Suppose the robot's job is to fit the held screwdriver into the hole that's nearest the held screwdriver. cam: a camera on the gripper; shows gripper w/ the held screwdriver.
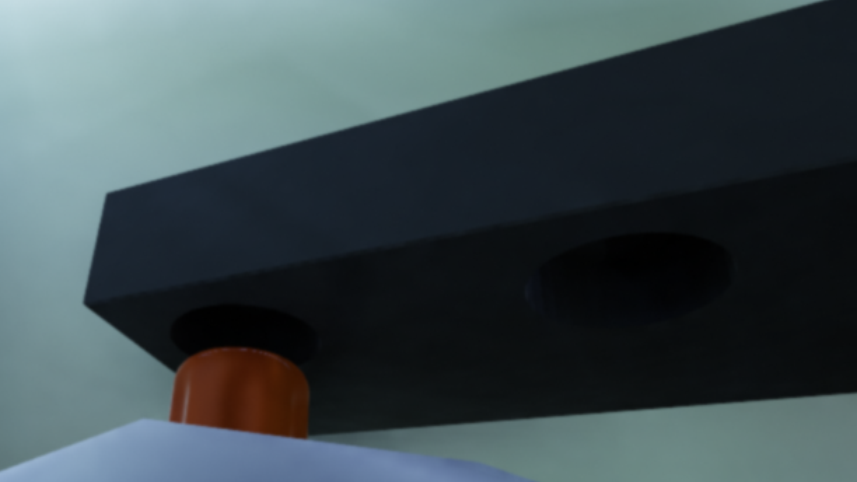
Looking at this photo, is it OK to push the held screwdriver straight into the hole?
Yes. It's lined up and straight, so slide it straight in.
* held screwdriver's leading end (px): [242, 368]
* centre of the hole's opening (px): [244, 340]
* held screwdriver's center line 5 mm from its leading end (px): [240, 389]
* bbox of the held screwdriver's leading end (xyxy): [182, 342, 303, 392]
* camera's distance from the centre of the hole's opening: 18.0 cm
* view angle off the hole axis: 64 degrees
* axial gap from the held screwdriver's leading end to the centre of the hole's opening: 6.9 mm
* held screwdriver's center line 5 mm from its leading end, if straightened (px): [240, 389]
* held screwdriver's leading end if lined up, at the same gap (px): [242, 368]
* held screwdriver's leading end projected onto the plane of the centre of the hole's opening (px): [245, 341]
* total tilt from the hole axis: 1 degree
